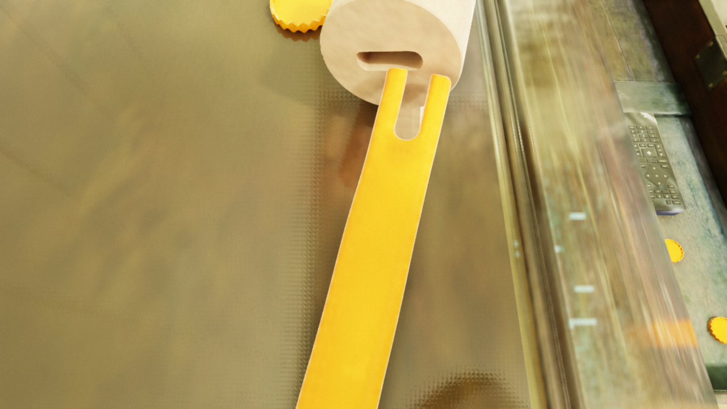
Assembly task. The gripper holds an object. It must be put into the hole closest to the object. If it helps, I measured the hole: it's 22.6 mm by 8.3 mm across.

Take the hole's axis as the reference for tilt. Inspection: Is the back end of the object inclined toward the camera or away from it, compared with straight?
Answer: The back end is inclined 7° away from the camera.
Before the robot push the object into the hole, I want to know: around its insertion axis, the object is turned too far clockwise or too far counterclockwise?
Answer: Too far clockwise
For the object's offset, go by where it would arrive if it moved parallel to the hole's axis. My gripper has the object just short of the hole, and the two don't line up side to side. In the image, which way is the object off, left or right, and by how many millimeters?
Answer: Right, 10.8 mm
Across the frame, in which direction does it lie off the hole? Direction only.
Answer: right
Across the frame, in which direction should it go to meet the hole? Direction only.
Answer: left
